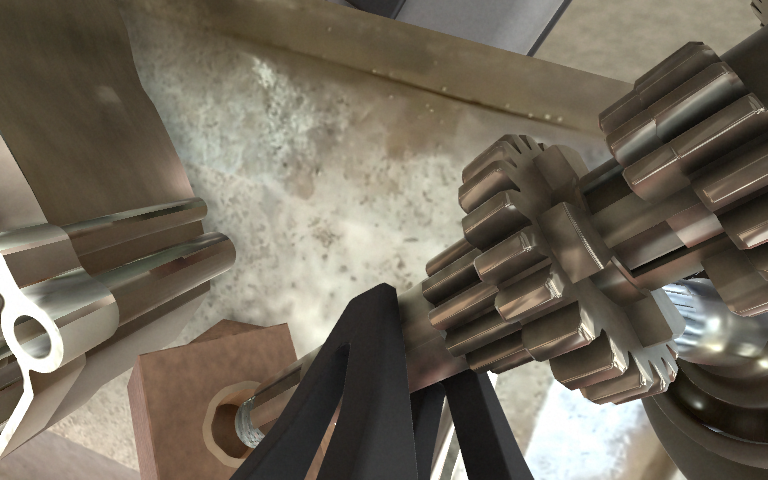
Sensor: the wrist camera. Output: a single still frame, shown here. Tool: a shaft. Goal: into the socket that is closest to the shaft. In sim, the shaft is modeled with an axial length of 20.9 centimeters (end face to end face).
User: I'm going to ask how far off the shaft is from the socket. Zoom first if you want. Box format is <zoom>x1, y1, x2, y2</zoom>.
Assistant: <zoom>160, 320, 320, 480</zoom>
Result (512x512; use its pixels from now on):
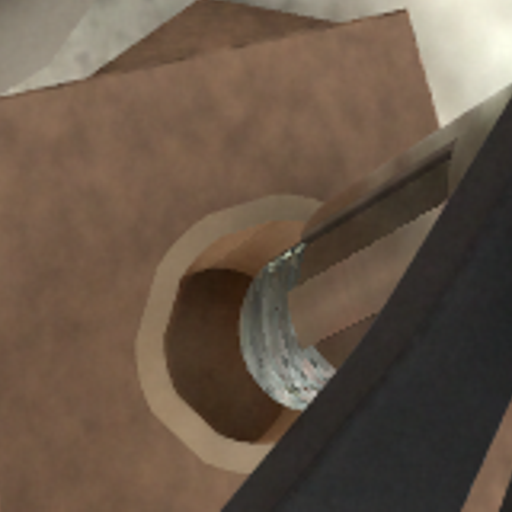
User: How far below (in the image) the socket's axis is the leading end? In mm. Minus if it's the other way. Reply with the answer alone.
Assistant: 2
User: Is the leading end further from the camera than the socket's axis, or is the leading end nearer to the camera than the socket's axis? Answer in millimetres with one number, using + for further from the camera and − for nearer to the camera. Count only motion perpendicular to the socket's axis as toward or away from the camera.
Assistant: 3
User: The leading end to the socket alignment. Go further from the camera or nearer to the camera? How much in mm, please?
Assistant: 3 mm nearer
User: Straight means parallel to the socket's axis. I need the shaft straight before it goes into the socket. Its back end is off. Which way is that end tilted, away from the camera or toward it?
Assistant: Away from the camera.
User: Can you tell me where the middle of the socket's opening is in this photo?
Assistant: [273, 327]
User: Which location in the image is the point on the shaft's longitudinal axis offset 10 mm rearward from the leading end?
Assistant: [355, 304]
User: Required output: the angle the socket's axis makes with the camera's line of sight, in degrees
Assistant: 16
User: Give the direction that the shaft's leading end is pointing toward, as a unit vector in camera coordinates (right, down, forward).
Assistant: [-0.63, 0.49, 0.61]
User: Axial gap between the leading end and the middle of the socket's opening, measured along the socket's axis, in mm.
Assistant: 2 mm
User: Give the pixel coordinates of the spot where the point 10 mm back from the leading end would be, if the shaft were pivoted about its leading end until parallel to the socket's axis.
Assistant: [339, 313]
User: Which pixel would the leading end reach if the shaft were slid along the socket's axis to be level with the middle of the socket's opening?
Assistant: [305, 330]
